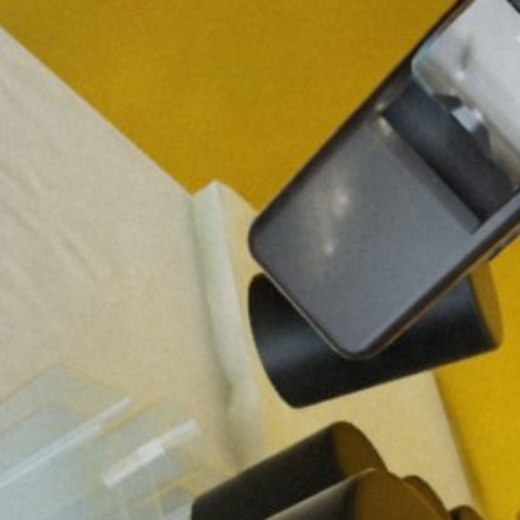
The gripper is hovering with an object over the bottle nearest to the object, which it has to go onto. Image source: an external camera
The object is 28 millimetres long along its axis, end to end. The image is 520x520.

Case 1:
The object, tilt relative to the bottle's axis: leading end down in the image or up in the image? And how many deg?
12° up
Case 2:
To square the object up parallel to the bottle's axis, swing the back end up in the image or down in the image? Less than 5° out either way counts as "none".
Up
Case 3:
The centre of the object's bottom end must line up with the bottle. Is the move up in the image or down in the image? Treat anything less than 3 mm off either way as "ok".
Down
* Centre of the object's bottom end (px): (280, 341)
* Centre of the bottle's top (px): (179, 434)
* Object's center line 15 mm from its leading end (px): (385, 305)
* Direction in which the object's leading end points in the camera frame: [-0.85, 0.24, 0.47]
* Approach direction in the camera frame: [-0.75, 0.41, 0.51]
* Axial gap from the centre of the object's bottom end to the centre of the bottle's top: 20.3 mm
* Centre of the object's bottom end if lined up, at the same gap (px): (293, 368)
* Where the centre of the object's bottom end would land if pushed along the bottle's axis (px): (168, 408)
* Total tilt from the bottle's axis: 12°
